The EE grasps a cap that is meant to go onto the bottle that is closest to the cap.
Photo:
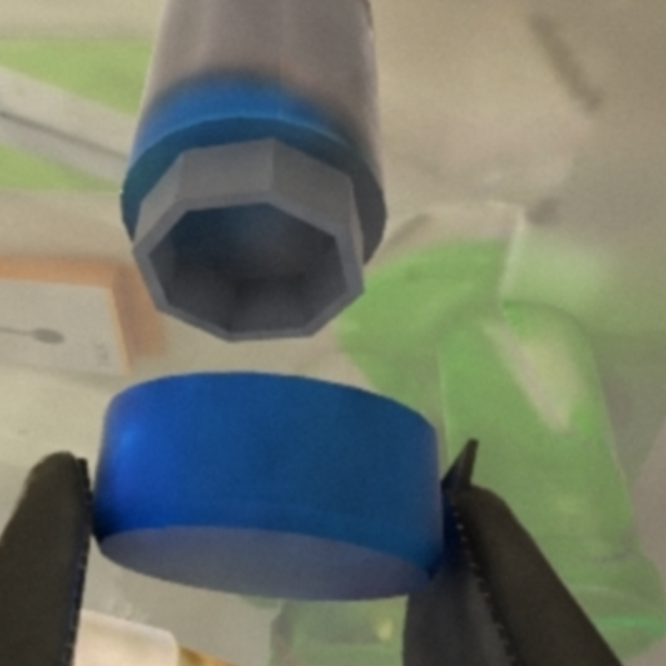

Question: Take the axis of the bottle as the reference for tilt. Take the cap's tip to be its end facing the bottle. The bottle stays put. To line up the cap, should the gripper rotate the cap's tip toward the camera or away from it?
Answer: Rotate the tip 14° away from the camera.
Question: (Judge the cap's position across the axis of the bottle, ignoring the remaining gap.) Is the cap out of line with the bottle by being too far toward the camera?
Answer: No
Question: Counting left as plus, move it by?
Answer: 2.6 mm
